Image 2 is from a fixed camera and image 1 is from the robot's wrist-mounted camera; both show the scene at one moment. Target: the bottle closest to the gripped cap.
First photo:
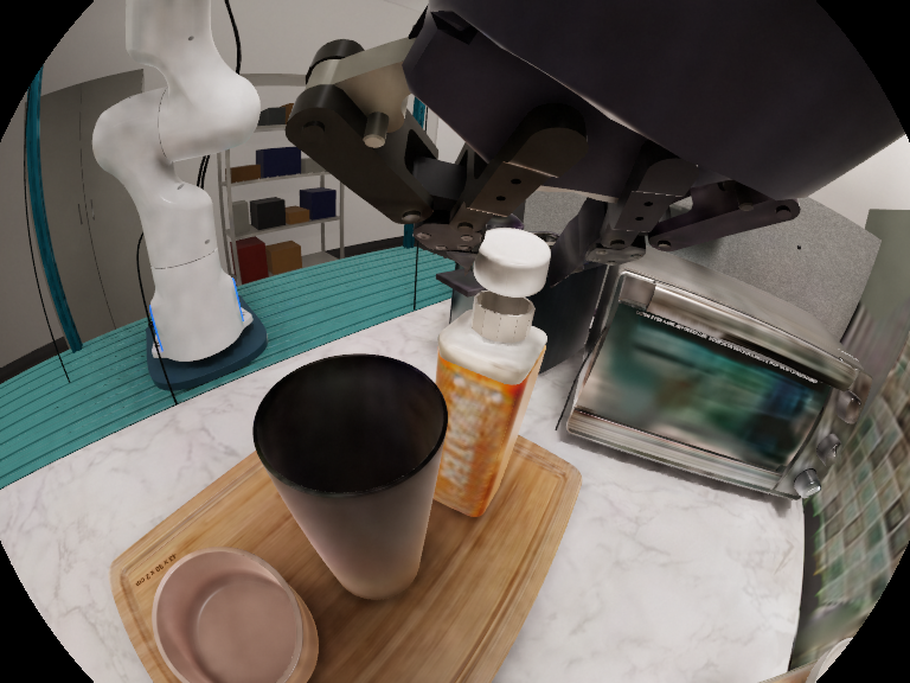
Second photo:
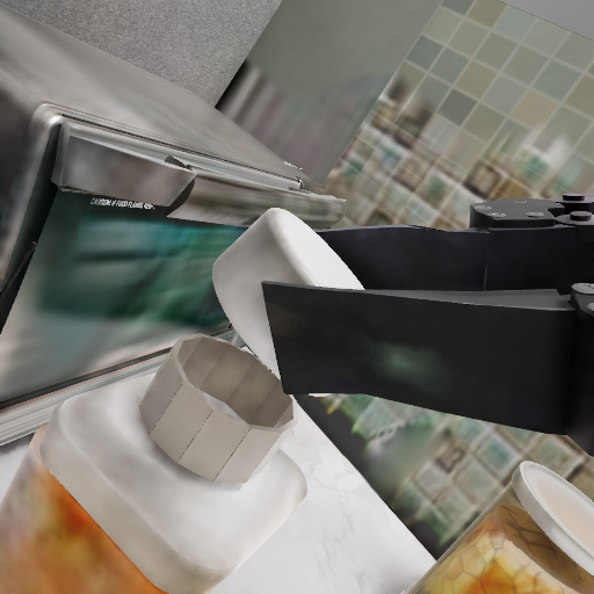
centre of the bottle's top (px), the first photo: (504, 302)
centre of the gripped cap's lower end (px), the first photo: (509, 275)
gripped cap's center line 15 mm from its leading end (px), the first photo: (513, 253)
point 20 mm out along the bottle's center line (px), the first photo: (510, 270)
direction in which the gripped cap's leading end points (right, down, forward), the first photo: [-0.05, 0.69, 0.72]
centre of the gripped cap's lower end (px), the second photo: (272, 327)
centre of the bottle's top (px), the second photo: (238, 379)
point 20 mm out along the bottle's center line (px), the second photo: (279, 318)
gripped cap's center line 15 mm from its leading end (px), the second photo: (318, 288)
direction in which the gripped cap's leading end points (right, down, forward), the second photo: [-0.73, 0.62, 0.27]
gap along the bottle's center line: 17.0 mm
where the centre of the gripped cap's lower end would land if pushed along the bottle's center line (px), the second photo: (237, 379)
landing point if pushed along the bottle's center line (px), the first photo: (504, 302)
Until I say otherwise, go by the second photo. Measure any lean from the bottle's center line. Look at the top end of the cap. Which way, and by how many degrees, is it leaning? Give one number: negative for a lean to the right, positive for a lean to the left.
-15°
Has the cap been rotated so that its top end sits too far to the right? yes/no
yes
